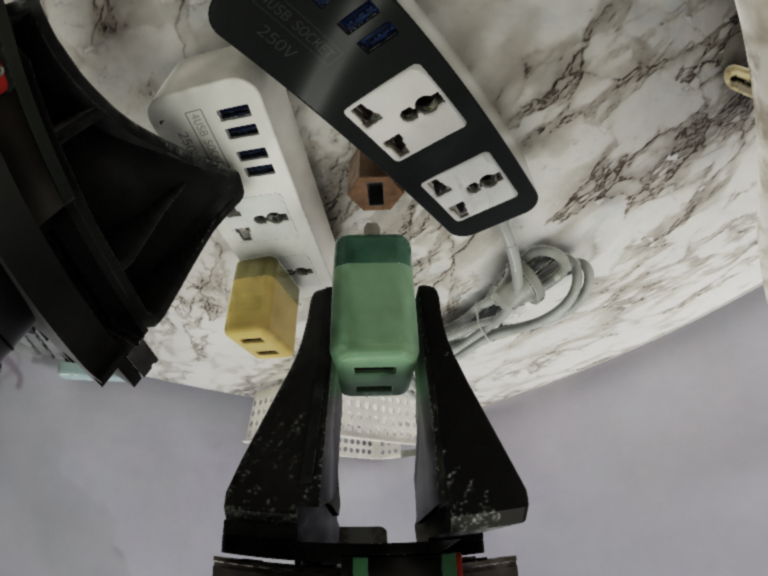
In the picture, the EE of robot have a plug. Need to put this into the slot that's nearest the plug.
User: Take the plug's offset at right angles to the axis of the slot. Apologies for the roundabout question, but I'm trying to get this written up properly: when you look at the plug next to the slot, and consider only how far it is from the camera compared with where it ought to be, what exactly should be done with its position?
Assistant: Move it farther from the camera
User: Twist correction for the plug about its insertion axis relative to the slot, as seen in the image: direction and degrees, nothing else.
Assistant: counterclockwise 4°
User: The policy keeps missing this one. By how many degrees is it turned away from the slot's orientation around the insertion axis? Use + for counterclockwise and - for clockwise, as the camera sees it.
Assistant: -4°
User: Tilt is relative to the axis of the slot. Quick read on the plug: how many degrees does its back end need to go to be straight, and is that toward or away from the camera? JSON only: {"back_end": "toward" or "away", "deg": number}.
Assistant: {"back_end": "away", "deg": 3}
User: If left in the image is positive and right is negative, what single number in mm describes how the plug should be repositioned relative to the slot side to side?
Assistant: -2 mm
